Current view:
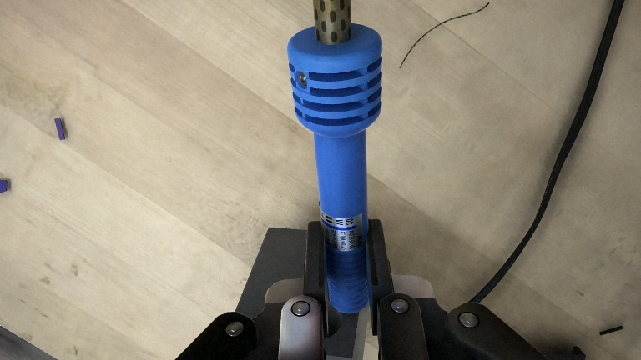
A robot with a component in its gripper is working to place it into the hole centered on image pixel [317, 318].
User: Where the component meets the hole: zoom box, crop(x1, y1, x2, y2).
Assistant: crop(210, 110, 440, 340)
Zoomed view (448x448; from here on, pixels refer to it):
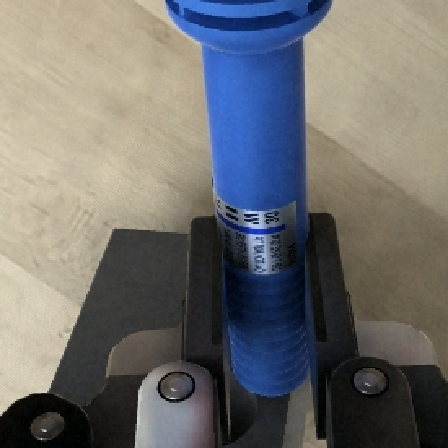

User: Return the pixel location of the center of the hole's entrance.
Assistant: (209, 406)

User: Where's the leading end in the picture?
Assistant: (271, 364)

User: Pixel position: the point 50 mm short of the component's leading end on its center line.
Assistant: (260, 191)

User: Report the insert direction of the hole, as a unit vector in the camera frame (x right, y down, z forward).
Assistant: [0.07, 0.80, 0.60]

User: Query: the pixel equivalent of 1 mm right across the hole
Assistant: 4.4

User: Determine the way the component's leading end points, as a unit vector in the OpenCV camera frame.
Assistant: [0.08, 0.78, 0.62]

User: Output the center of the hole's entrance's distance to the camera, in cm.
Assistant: 21.0 cm

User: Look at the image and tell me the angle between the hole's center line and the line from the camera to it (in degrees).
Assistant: 36.5°

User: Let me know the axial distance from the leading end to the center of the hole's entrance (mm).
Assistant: 16 mm

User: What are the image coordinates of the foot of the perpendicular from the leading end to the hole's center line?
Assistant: (203, 361)

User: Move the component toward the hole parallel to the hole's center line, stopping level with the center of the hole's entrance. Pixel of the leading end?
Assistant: (273, 410)

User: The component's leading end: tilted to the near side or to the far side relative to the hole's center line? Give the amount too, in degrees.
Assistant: far side, 1.7°

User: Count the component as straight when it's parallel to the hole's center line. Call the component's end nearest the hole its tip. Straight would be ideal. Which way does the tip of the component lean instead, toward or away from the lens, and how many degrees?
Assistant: Away from the lens, 1.7°

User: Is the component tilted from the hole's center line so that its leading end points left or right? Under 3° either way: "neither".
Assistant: neither

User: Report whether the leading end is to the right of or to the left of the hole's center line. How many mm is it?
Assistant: right, 14 mm

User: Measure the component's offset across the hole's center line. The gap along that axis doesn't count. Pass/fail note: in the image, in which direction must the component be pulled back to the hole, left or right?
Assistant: Left

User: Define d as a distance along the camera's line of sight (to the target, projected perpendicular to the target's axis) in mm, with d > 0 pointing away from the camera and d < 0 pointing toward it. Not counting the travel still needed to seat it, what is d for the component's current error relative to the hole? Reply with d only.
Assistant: -2

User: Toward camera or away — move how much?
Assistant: 2 mm away from the camera.

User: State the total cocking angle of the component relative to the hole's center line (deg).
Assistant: 1.8°
